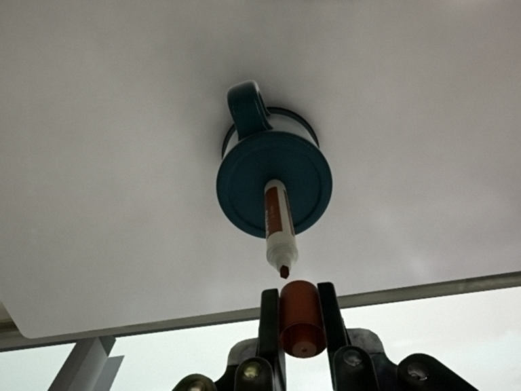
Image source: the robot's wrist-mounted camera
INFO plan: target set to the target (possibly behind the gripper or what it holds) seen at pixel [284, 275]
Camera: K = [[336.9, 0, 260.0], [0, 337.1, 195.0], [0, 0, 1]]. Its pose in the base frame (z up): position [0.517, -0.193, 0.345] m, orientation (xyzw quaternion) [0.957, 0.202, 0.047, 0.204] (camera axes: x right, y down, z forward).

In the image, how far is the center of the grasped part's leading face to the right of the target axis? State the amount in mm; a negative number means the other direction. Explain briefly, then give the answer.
Leading end at [299, 295], target at [284, 275]
Gap along the axis ≈ 15.9 mm
Pushed straight on, it lands at [296, 274]
Its miss has a component of 11.3 px right
Scale that way ≈ 2.0 px/mm
Offset = 11.3 / 2.0 = 5.6 mm
So: 5.6
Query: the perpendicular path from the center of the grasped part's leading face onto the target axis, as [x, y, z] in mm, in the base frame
[-4.7, -3.1, 0.0]
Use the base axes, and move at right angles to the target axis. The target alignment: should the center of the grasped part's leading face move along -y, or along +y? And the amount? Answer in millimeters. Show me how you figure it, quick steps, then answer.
Move right ≈ -5.6 mm, along [0.84, 0.54, 0.00]
Move to the far side ≈ 0.1 mm, along [0.54, -0.84, 0.00]
y: -5.6 × 0.54 + 0.1 × -0.84 = -3.1 mm
So: 3.1 mm -y
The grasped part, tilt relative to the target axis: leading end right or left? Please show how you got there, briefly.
Leading end at [299, 295]
30 mm back along its center line: [304, 349]
If it were straight, that would be at [308, 350]
The difference has a component of 4.5 px left
At about 2.66 px/mm, that's 4.5 / 2.66 = 1.7 mm
Its back end leans asin(1.7 / 30) = 3° that way, so its leading end points right
So: Right
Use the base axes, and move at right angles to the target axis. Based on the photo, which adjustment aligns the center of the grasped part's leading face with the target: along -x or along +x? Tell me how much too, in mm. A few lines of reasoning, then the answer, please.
Move right ≈ -5.6 mm, along [0.84, 0.54, 0.00]
Move to the far side ≈ 0.1 mm, along [0.54, -0.84, 0.00]
x: -5.6 × 0.84 + 0.1 × 0.54 = -4.6 mm
So: 4.6 mm -x
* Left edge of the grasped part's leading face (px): [279, 297]
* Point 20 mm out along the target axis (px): [288, 303]
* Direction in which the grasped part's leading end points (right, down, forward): [0.05, -0.40, 0.92]
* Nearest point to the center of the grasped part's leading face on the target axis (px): [287, 297]
